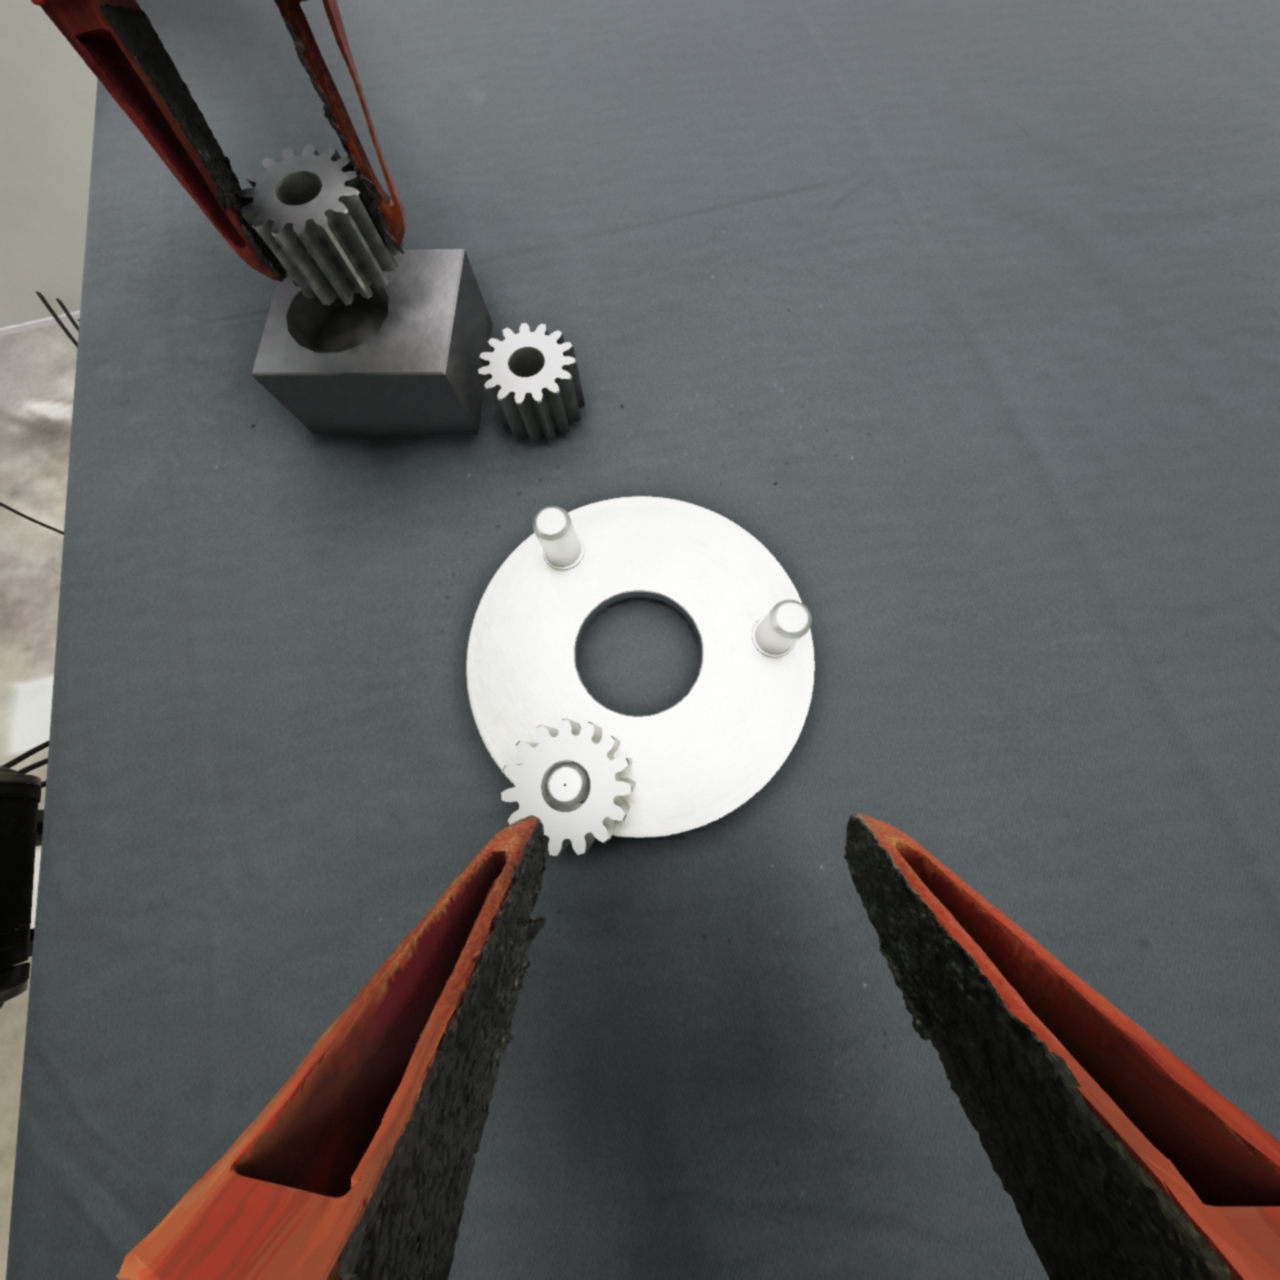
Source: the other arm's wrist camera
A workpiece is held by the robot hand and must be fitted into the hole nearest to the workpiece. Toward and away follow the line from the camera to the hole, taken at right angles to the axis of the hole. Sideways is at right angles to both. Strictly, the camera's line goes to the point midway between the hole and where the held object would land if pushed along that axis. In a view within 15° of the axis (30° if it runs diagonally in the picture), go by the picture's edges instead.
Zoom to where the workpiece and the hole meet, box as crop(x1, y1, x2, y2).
crop(220, 110, 530, 420)
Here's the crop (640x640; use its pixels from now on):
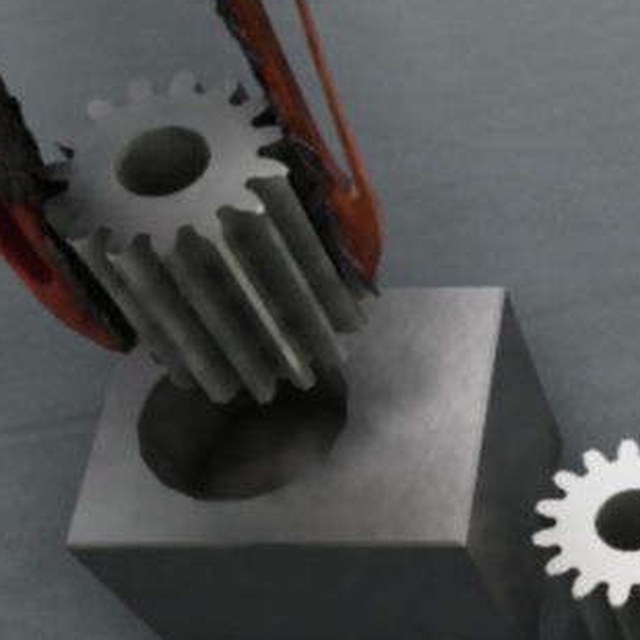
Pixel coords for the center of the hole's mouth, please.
(243, 414)
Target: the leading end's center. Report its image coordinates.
(261, 318)
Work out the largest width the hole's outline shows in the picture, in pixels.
217
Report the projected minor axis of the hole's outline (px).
161
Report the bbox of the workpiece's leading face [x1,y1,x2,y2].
[153, 234, 370, 405]
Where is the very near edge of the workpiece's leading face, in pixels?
(310, 389)
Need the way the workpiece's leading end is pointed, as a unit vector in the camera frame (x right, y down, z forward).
[0.03, 0.24, 0.97]
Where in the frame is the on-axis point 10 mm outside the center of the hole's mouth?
(208, 366)
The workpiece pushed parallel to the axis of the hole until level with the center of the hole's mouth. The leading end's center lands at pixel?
(302, 382)
